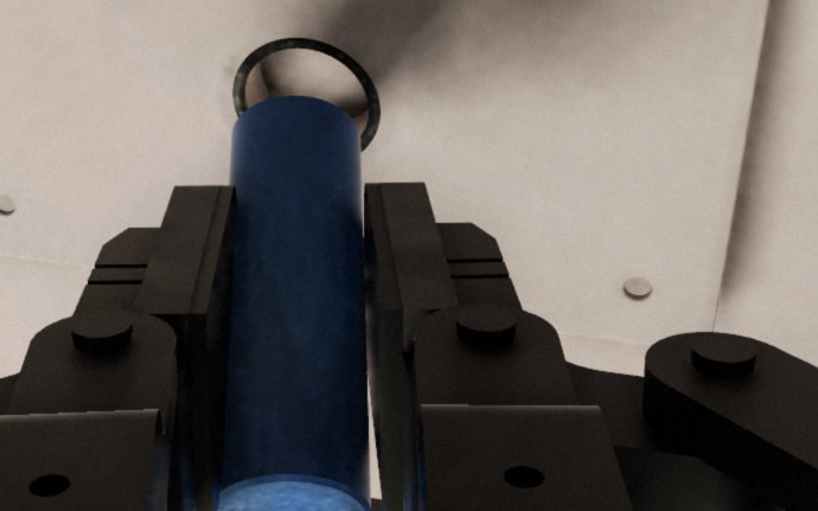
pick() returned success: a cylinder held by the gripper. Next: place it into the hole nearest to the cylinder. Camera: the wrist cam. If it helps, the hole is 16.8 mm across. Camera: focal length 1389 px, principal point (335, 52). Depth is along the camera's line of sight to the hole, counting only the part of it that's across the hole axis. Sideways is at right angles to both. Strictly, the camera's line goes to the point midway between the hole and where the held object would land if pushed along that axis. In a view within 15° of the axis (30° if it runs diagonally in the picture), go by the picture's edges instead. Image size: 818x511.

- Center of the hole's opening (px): (305, 103)
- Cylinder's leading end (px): (296, 135)
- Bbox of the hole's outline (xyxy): [243, 48, 368, 157]
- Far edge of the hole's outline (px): (285, 151)
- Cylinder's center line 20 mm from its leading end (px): (294, 270)
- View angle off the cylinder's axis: 50 degrees
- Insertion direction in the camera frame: [0.22, -0.49, 0.84]
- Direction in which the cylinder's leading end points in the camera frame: [-0.01, -0.72, 0.69]
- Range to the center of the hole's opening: 18.1 cm
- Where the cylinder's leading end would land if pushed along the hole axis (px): (314, 94)
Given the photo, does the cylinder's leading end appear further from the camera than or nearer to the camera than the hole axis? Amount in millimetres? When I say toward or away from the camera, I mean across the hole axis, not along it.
2 mm nearer
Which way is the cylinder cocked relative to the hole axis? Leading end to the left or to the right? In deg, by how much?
17 degrees left
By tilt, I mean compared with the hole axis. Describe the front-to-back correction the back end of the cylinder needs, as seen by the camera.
Leaning toward the camera
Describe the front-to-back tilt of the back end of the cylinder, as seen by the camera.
Leaning away from the camera
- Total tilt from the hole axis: 20 degrees
